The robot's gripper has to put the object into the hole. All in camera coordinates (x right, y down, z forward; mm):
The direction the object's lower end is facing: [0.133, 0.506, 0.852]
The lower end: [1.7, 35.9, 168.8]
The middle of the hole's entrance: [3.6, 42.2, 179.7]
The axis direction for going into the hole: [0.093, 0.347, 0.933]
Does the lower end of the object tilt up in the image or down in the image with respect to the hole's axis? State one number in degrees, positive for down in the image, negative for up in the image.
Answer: 10

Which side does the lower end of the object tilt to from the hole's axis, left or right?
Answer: right

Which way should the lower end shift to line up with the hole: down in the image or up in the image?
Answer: down

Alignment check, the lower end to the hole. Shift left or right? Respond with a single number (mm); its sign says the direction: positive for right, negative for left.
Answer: 1
